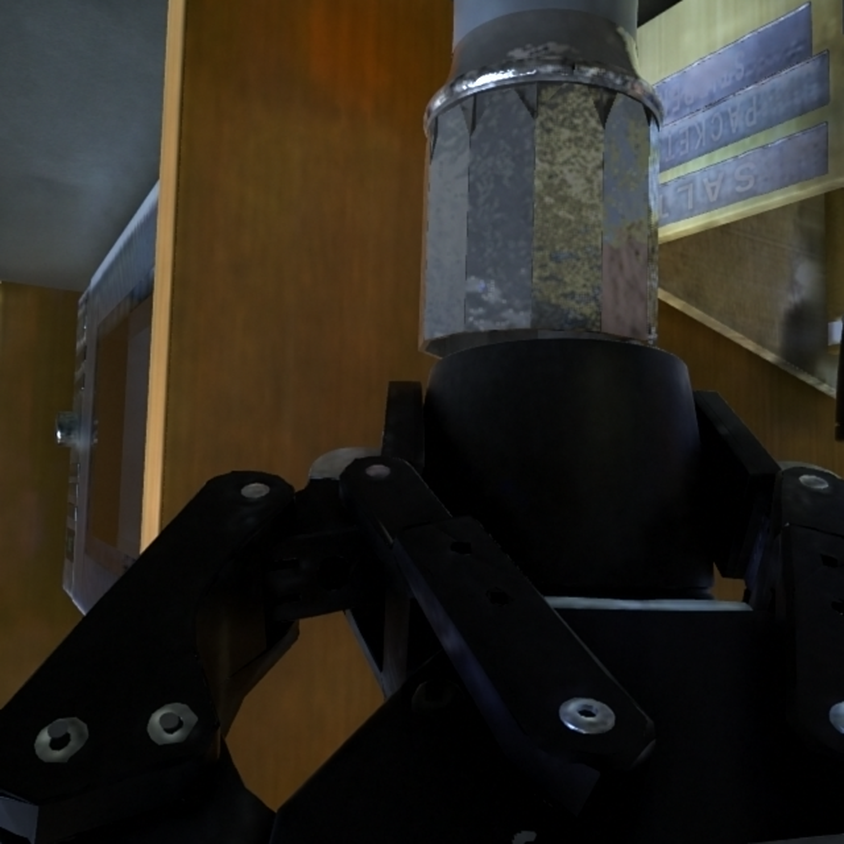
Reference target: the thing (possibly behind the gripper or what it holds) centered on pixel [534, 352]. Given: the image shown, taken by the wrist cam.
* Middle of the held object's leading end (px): [555, 371]
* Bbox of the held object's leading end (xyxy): [430, 336, 687, 397]
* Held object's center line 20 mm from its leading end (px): [555, 469]
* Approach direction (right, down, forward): [0.02, -1.00, 0.08]
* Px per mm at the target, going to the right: 4.7
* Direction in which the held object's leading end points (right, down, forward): [0.02, -0.98, 0.17]
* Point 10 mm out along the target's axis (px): [534, 398]
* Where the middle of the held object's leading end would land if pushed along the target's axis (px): [555, 345]
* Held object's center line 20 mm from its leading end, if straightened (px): [553, 470]

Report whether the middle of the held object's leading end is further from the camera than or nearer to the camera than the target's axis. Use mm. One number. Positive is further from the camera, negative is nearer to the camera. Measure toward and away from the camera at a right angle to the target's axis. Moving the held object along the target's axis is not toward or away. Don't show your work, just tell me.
-7.4

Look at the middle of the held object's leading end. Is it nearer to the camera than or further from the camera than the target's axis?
Nearer

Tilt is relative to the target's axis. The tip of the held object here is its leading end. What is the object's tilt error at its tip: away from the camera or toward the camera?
The tip is off by 5.4° away from the camera.

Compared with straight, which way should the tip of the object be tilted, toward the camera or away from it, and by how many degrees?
Toward the camera, 5.4°
